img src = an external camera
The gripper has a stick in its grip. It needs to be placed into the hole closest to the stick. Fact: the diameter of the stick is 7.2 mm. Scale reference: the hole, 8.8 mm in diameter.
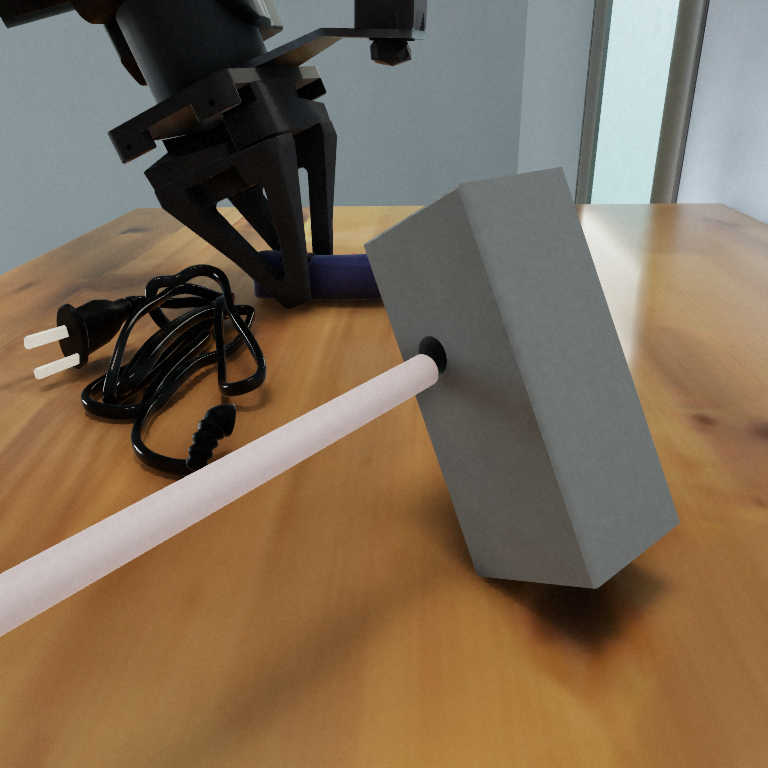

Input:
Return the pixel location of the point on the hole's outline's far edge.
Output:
(420, 360)

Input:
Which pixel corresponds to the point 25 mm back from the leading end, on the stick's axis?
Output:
(344, 414)

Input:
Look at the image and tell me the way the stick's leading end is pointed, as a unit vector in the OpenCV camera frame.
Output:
[0.67, -0.36, 0.65]

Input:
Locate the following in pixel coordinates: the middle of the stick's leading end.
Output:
(426, 369)

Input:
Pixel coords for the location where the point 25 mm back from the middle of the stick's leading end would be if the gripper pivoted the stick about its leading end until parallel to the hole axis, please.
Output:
(333, 404)

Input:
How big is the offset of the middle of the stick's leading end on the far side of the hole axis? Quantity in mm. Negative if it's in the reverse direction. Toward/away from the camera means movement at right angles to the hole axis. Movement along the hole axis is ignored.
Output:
0.6

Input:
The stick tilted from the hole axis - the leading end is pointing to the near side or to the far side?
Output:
far side

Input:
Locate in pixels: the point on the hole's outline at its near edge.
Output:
(445, 351)

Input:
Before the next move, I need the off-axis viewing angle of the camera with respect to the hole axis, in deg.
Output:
50

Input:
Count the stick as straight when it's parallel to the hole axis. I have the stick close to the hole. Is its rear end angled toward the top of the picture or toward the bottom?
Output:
Bottom

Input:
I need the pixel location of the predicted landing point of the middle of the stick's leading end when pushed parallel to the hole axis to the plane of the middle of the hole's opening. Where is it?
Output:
(434, 366)

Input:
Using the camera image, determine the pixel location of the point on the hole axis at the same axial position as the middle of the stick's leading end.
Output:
(424, 358)

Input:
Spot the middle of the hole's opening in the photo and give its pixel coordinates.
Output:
(432, 355)
